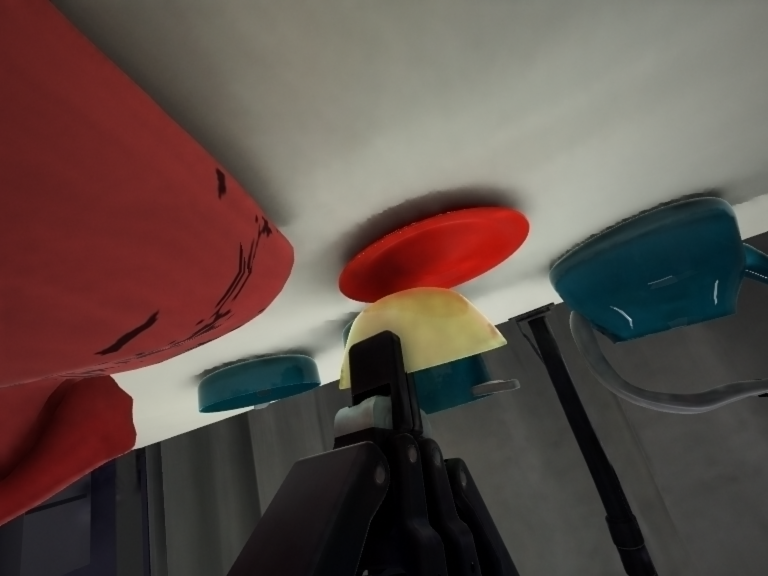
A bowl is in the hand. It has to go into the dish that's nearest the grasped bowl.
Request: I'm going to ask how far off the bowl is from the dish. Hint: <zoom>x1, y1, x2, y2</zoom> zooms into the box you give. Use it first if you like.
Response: <zoom>110, 50, 560, 500</zoom>
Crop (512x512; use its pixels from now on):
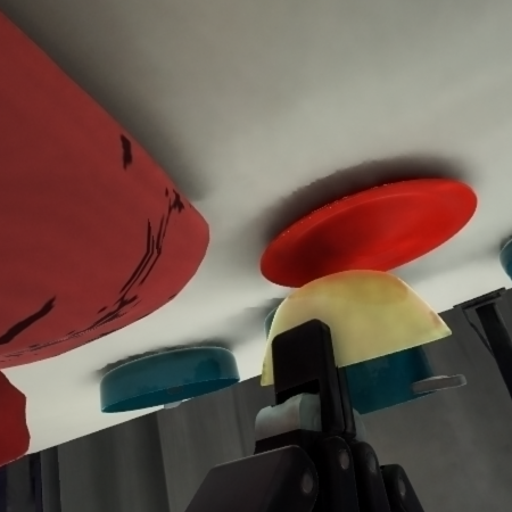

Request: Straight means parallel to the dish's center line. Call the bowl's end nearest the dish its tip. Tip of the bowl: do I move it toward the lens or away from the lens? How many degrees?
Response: Away from the lens, 6°

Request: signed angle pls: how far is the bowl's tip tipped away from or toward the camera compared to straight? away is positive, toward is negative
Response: -6°

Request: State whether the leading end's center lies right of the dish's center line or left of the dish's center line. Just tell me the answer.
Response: Left

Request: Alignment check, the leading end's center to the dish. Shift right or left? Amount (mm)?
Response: Right, 18.9 mm
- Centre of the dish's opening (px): [365, 245]
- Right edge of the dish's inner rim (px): [458, 215]
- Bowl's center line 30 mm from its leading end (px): [351, 346]
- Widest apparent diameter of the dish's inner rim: 195 px
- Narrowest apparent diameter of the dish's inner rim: 68 px
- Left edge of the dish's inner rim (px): [275, 275]
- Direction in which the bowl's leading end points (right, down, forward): [-0.26, -0.94, 0.22]
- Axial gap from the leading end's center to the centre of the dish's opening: 11.3 mm
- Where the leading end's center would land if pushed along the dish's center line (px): [325, 257]
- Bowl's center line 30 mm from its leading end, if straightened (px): [352, 345]
